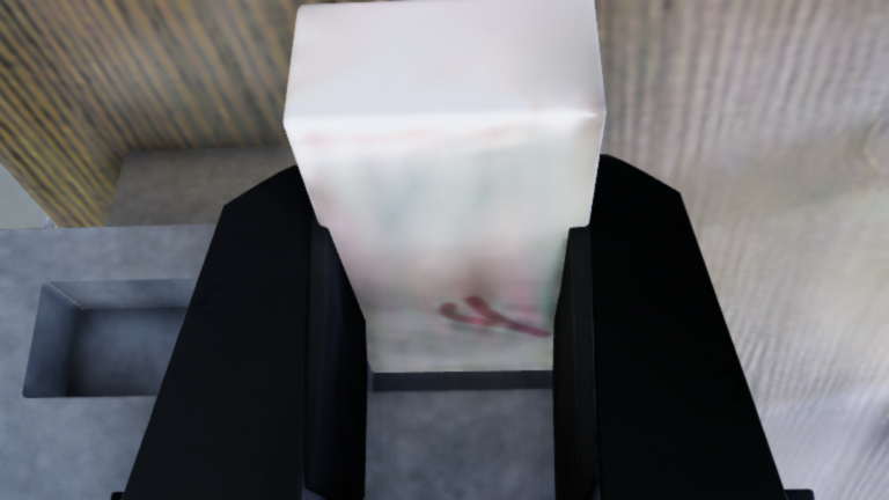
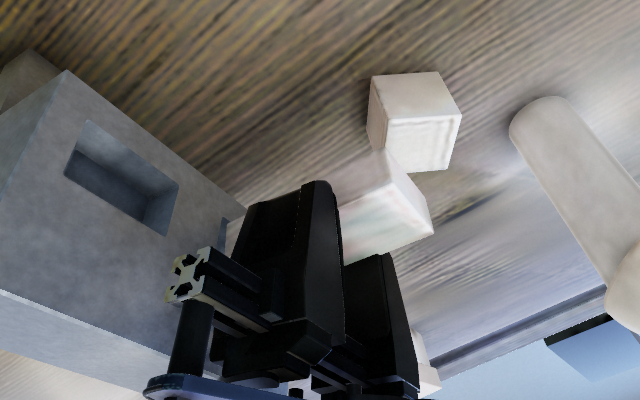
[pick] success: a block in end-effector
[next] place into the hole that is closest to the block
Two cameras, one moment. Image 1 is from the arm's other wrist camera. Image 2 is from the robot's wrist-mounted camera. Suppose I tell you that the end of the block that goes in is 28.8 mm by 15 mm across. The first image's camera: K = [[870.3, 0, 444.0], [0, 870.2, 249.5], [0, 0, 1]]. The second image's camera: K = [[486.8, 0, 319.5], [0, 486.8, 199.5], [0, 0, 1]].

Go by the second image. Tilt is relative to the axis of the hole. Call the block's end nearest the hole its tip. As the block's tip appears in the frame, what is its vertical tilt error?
Tip tilted down

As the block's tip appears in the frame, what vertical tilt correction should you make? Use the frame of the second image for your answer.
Tip tilted up

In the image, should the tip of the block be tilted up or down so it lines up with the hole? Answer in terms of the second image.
up

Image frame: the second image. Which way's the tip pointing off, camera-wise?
Toward the camera.

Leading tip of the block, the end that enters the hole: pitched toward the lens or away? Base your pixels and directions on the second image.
Toward the lens
